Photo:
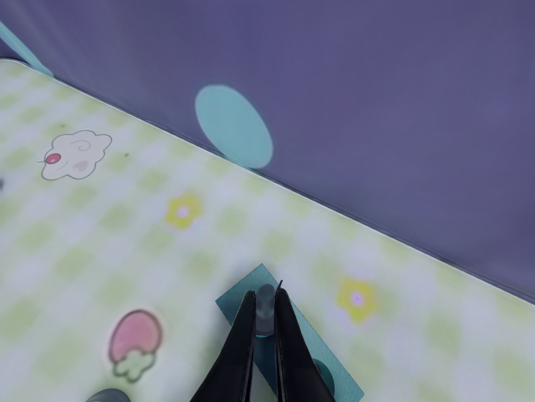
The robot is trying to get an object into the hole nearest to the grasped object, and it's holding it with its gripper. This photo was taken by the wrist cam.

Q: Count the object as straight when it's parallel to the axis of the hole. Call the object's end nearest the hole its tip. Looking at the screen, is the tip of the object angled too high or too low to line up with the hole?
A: Too low
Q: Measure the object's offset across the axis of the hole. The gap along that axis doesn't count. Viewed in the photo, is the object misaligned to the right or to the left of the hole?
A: Right
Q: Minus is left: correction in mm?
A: -1.7 mm
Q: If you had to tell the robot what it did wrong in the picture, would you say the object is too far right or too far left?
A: I'd say it's too far right.
